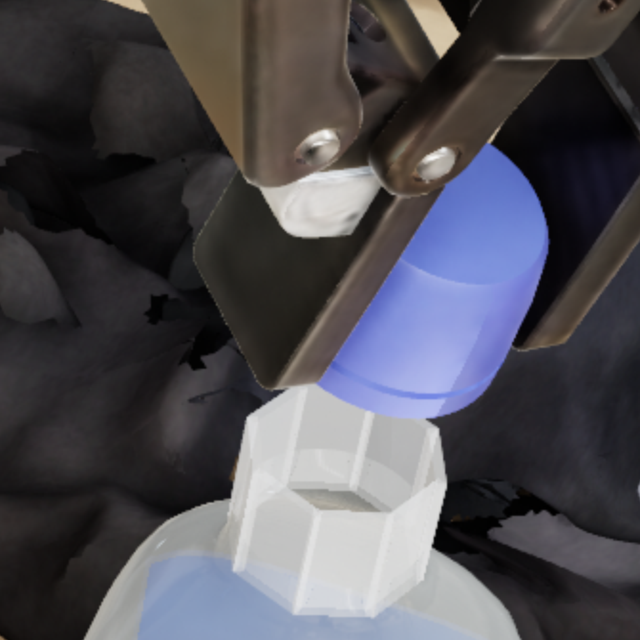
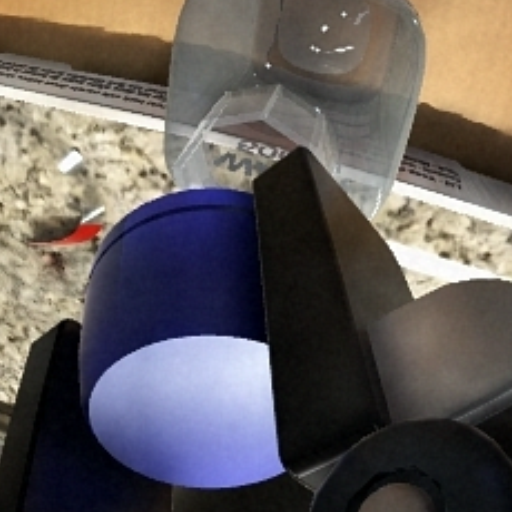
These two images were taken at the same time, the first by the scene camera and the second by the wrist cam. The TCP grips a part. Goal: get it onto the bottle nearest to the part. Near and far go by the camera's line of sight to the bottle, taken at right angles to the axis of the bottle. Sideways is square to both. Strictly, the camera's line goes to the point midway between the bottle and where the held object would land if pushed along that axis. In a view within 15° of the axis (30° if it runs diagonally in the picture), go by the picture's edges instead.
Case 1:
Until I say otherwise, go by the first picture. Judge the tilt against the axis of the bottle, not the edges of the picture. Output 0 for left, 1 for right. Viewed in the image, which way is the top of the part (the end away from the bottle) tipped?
1
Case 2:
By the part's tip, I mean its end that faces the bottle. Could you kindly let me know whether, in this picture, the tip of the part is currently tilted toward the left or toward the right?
The tip is tilted toward the left.
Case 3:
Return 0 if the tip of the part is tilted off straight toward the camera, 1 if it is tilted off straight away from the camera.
1
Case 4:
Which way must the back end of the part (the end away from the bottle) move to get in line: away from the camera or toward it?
Away from the camera
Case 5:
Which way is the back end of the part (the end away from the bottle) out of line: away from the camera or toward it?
Toward it
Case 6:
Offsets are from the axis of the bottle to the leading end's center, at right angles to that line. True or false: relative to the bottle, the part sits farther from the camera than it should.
False
